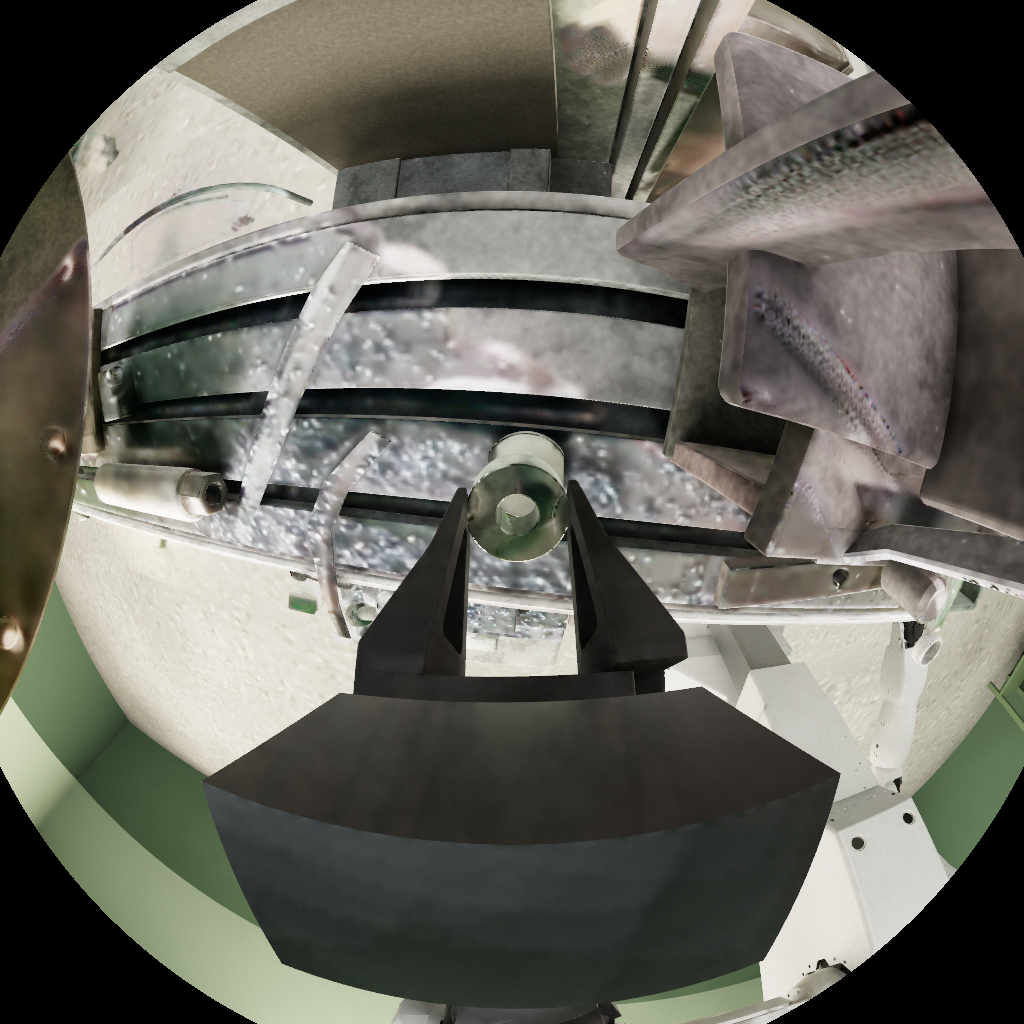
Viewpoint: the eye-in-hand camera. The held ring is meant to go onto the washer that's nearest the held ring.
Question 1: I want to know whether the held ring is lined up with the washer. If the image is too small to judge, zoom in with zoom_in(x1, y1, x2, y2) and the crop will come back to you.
zoom_in(450, 390, 630, 570)
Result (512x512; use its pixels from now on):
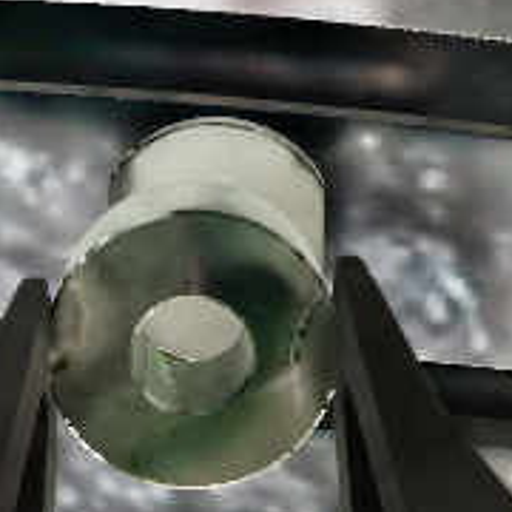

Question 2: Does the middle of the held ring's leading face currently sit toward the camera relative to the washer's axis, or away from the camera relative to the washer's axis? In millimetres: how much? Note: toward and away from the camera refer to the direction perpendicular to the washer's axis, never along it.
0 mm

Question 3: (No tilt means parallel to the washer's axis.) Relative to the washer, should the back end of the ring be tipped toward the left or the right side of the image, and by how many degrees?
Toward the left side, 5 degrees

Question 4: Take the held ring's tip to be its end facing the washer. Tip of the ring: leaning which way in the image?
Left

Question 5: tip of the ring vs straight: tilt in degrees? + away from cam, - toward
+3°

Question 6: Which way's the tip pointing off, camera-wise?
Away from the camera.

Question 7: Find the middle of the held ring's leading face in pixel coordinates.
(192,310)

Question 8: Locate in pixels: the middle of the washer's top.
(215,247)

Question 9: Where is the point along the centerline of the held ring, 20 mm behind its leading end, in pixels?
(192,355)

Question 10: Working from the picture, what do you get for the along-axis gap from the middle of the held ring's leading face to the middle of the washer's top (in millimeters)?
37 mm

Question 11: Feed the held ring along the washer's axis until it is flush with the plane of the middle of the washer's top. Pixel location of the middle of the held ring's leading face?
(213,245)

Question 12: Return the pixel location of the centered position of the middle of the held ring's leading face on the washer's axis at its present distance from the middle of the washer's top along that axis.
(194,313)

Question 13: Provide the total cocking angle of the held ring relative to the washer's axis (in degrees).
6 degrees
